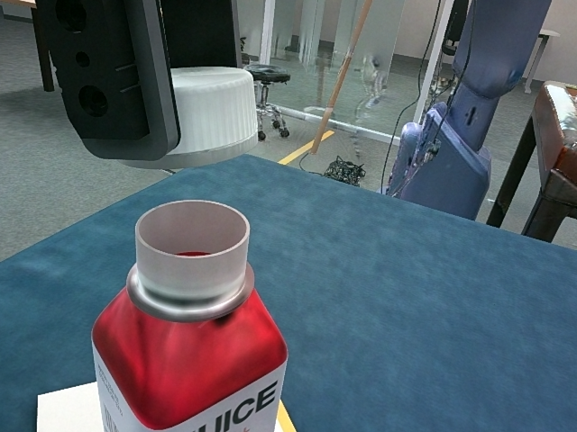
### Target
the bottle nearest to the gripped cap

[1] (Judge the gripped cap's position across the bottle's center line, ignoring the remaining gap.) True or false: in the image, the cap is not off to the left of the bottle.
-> False
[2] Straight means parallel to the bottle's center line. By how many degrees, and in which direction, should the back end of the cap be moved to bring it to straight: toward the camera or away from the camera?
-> 5°, toward the camera
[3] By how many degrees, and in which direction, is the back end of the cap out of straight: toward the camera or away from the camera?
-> 5°, away from the camera
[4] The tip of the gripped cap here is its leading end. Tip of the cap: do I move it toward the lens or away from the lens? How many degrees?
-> Away from the lens, 5°
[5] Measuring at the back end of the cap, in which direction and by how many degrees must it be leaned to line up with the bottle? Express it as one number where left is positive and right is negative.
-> -9°
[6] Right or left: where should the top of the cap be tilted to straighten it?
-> right
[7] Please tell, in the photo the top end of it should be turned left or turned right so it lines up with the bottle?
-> right
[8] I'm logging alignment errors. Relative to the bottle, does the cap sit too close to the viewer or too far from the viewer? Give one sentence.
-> It sits too far from the viewer.
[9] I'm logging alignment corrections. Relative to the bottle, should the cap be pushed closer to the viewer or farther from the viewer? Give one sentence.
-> It should be pushed closer to the viewer.
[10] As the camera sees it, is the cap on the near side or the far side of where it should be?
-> the far side
